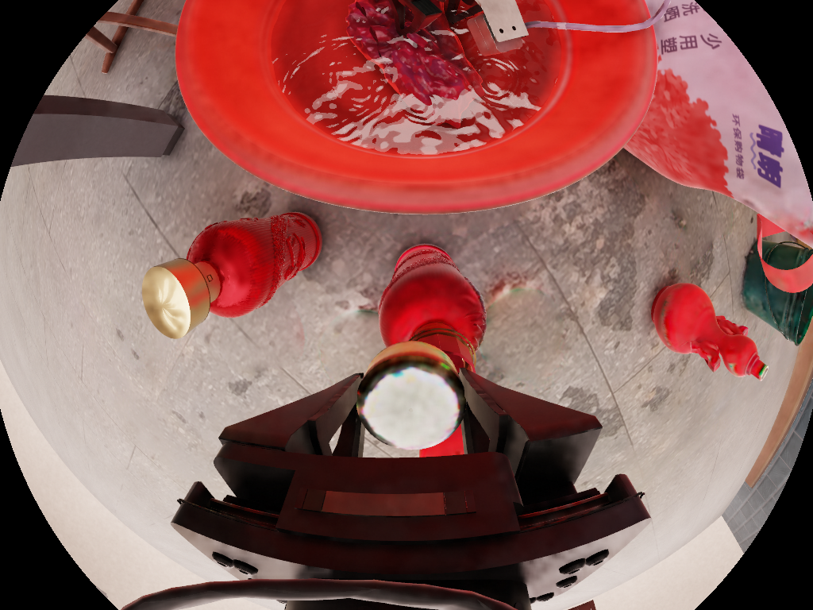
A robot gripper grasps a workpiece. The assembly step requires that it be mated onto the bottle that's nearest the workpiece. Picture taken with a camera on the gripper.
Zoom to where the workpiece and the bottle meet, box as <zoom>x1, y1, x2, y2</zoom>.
<zoom>290, 280, 490, 480</zoom>
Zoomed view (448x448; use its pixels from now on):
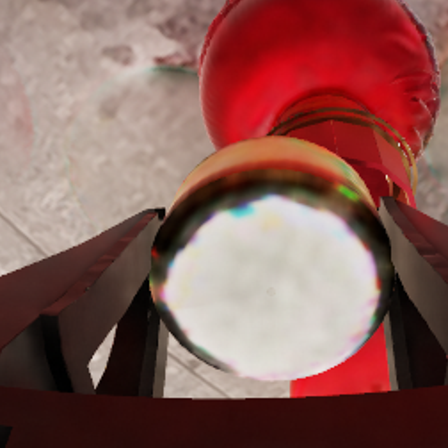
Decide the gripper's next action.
Tilt the workpiece's back end 12° farther from the camera, pivoting on its leading end. Move the workpiece 14.4 mm right and 7.8 mm farther from the camera. Then slide it straight on.
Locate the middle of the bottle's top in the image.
(336, 229)
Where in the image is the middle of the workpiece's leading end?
(273, 234)
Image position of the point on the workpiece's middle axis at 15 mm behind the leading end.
(272, 267)
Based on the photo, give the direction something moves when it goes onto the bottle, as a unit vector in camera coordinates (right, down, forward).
[0.02, -0.36, 0.93]
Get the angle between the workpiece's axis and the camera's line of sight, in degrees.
25
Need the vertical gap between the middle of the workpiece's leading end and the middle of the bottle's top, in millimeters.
10.7
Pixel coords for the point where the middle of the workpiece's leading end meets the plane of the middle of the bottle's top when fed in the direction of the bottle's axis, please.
(273, 206)
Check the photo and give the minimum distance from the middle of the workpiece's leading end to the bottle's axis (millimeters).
16.3
